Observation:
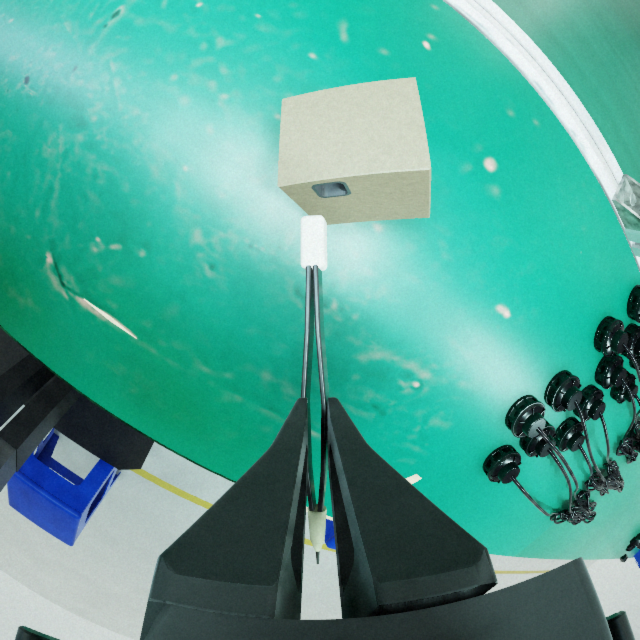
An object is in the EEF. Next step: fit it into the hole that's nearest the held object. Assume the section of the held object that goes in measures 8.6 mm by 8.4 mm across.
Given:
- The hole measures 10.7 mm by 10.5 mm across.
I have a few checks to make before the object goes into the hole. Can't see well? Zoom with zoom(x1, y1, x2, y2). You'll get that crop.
zoom(220, 140, 380, 300)
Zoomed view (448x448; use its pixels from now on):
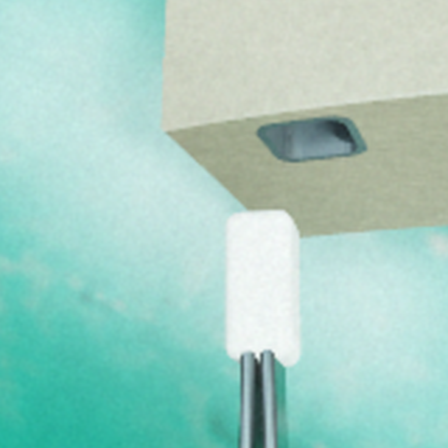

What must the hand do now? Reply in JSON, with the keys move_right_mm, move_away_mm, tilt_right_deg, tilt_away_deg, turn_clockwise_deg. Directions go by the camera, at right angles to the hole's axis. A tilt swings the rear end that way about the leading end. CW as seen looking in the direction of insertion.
{"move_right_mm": 6.5, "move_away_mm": 0.3, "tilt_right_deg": 0, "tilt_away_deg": -1, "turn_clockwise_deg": -8}

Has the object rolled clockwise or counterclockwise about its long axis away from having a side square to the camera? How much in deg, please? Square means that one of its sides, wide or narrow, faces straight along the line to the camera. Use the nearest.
11° counterclockwise
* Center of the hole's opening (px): (312, 140)
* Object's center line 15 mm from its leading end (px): (263, 332)
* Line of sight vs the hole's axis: 65°
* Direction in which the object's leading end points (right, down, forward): [-0.01, -1.00, 0.02]
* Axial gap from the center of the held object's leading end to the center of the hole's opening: 11 mm
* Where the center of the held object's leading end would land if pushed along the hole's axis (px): (262, 139)
